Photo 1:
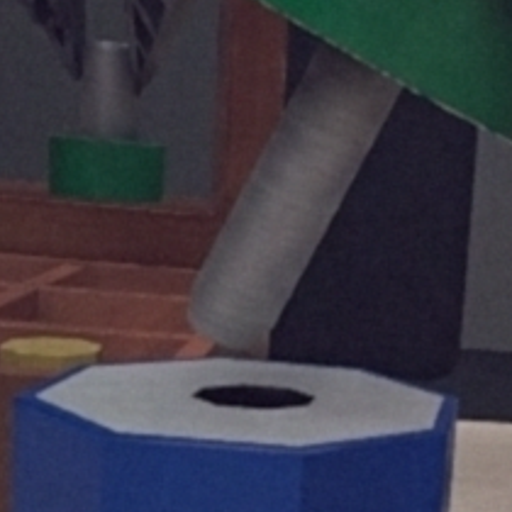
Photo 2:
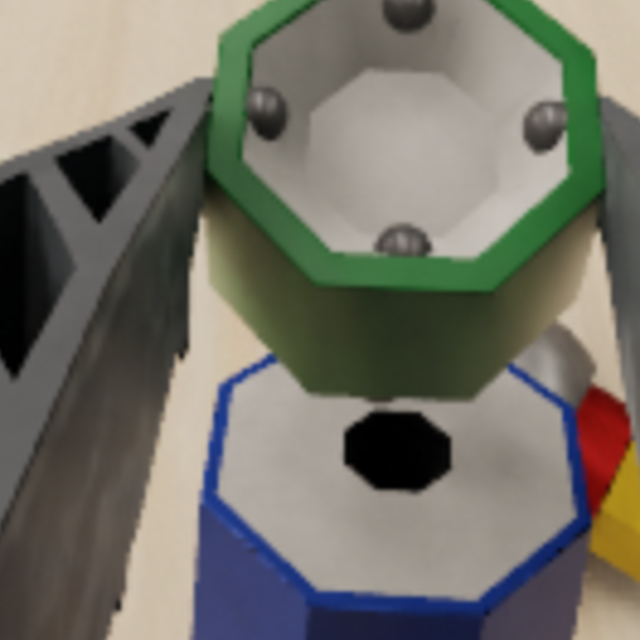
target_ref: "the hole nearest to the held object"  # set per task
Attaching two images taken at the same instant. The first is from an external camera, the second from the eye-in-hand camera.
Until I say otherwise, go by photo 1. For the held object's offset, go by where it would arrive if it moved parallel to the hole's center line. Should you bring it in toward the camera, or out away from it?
Out away from it
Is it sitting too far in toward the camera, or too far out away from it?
Too far in toward the camera
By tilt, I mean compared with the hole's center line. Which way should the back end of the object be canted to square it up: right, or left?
It should be canted left.
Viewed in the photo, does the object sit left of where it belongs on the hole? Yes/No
Yes
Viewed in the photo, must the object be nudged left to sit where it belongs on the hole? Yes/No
No
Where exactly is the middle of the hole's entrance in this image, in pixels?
(255, 396)
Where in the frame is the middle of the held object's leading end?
(217, 335)
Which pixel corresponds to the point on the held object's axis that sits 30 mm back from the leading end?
(378, 34)
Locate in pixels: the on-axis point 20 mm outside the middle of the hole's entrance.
(266, 176)
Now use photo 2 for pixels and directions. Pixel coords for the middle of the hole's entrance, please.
(398, 449)
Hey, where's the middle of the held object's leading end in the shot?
(378, 376)
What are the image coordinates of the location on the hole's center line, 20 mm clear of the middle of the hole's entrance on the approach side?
(417, 274)
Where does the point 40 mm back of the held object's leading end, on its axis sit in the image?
(403, 143)
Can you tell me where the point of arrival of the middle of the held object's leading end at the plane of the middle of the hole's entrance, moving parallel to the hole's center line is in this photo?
(373, 424)
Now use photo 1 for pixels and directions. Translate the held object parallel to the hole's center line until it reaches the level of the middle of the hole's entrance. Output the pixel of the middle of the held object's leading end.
(214, 399)
